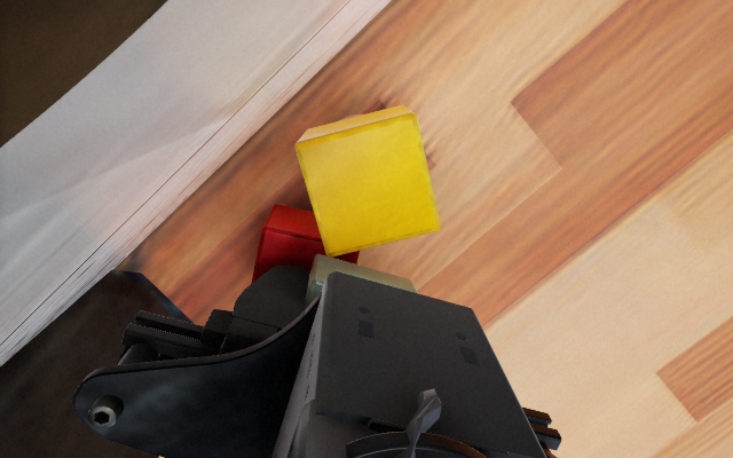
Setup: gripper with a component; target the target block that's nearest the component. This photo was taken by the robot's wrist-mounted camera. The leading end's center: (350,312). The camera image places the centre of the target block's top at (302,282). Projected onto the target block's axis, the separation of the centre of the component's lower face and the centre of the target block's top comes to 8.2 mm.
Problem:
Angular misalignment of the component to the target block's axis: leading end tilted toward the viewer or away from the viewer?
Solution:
Away
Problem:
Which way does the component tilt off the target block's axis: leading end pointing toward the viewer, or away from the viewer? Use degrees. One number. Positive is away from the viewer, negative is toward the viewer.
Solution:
6
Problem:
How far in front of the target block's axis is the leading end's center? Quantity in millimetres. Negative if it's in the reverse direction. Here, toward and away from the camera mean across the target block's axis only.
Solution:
-5
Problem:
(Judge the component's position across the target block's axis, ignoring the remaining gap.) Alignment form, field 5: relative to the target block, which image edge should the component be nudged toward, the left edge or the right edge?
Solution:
Left edge
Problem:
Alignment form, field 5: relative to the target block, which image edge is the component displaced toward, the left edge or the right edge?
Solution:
Right edge
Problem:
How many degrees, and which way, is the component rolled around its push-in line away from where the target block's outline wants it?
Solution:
4° clockwise.
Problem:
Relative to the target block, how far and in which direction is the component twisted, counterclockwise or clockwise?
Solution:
It's twisted 4° clockwise.
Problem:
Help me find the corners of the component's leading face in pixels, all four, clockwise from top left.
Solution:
(315,252), (412,279), (382,369), (288,344)
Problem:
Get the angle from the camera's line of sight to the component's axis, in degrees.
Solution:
19
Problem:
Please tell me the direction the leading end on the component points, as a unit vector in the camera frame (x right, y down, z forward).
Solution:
[-0.06, -0.19, 0.98]
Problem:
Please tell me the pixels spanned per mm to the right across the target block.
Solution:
3.3
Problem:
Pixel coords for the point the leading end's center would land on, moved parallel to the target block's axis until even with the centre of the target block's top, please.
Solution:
(350,300)
